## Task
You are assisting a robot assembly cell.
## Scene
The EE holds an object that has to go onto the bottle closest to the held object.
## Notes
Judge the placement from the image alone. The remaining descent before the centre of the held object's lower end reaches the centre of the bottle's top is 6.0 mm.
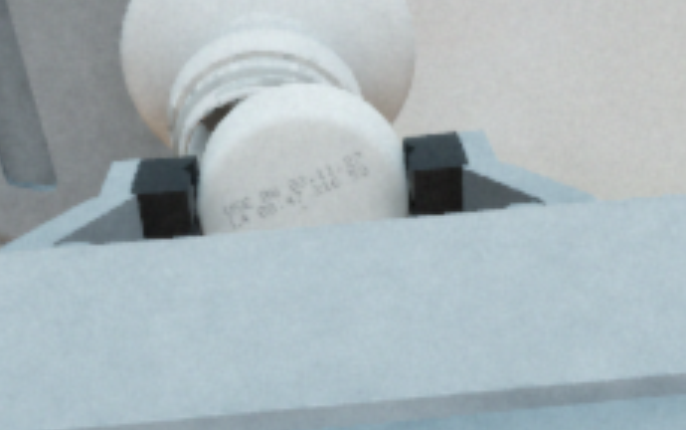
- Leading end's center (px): (304, 179)
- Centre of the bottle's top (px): (264, 163)
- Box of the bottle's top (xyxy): [178, 90, 350, 229]
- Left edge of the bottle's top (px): (177, 162)
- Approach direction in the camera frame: [-0.04, -0.55, 0.83]
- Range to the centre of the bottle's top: 19.1 cm
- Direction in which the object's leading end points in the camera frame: [-0.05, -0.37, 0.93]
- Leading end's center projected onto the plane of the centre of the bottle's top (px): (303, 160)

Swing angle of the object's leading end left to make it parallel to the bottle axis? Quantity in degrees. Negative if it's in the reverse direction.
0

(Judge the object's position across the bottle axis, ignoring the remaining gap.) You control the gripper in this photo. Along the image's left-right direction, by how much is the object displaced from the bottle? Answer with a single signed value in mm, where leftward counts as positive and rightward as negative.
-8 mm

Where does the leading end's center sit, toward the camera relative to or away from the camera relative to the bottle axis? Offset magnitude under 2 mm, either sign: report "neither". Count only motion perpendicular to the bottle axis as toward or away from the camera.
neither

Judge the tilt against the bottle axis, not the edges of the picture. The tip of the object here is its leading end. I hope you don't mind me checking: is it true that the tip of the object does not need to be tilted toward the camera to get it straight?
No
